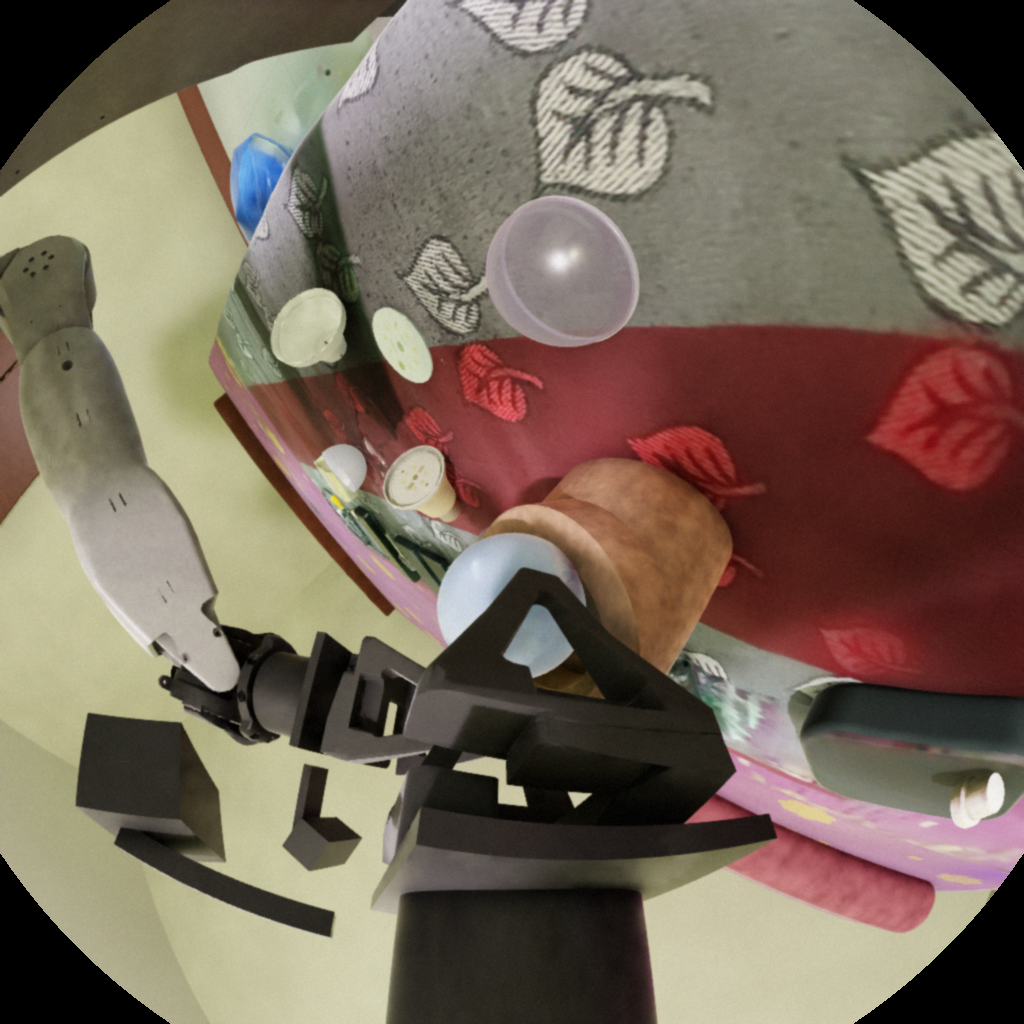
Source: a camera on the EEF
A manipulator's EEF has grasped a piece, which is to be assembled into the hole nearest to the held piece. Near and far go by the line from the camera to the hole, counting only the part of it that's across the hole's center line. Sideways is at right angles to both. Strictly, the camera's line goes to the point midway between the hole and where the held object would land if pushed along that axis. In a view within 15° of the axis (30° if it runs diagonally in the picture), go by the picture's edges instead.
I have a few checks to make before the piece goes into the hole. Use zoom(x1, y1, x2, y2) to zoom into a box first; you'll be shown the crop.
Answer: zoom(300, 430, 660, 790)
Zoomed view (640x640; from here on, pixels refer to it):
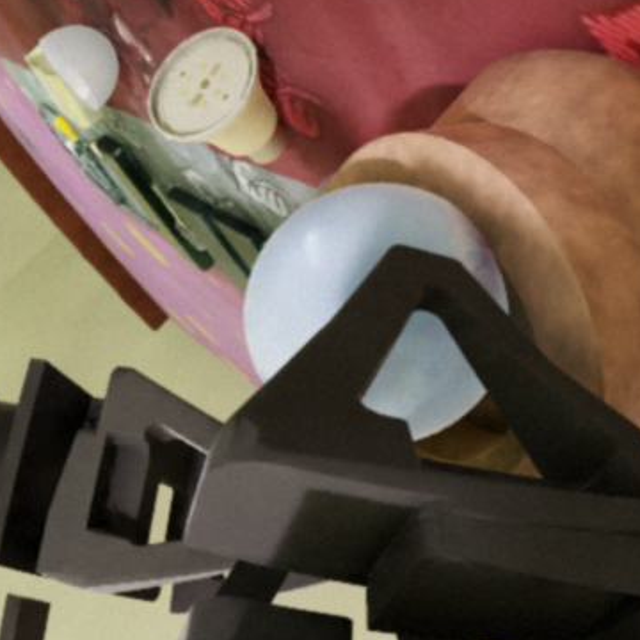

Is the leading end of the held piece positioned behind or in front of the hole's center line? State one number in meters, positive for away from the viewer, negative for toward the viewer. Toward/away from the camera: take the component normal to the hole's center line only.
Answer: -0.0086

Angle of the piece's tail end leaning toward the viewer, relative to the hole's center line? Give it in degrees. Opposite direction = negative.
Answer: 5.9
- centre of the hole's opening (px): (425, 350)
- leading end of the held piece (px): (415, 302)
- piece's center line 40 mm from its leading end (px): (278, 344)
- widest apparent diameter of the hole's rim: 240 px
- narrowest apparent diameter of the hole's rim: 150 px
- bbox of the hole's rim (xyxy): [352, 231, 517, 462]
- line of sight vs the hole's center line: 53.5°
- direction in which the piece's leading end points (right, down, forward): [0.73, -0.08, 0.68]
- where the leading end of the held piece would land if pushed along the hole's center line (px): (429, 297)
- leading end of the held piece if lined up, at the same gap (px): (411, 355)
